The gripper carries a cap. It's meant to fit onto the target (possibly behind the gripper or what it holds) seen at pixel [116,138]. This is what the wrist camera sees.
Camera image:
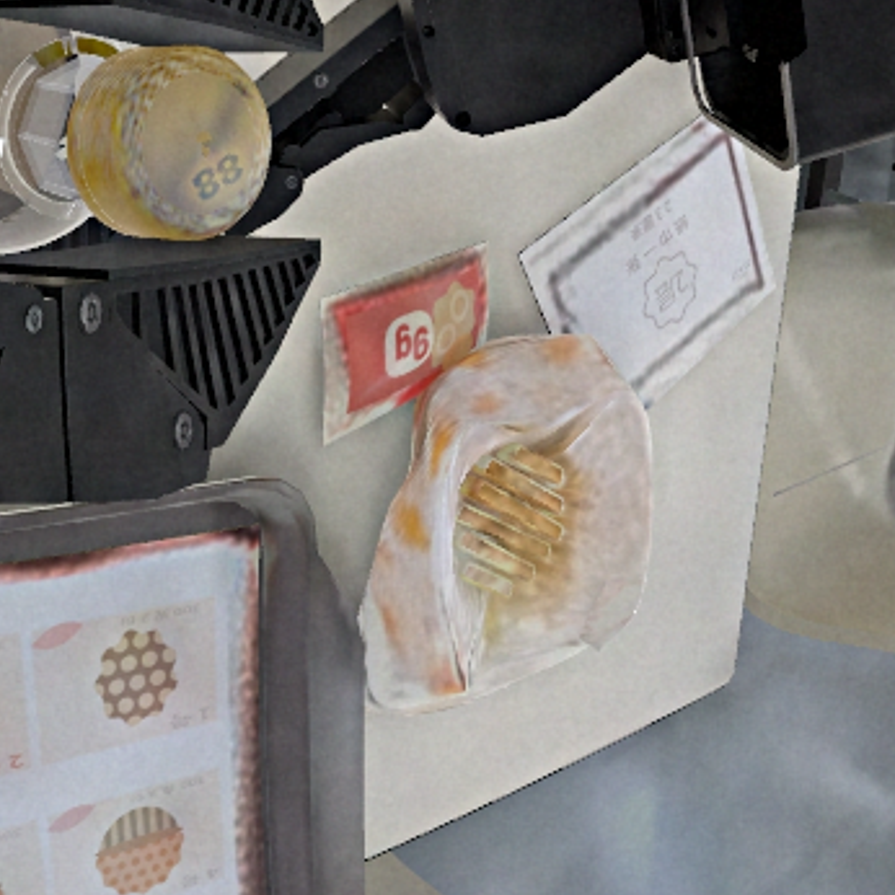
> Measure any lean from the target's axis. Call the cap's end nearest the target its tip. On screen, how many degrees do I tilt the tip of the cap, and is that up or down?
5°, up
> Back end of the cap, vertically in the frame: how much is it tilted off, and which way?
5°, up
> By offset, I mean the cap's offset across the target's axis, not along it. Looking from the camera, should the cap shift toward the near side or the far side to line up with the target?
Near side
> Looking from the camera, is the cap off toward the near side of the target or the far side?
Far side
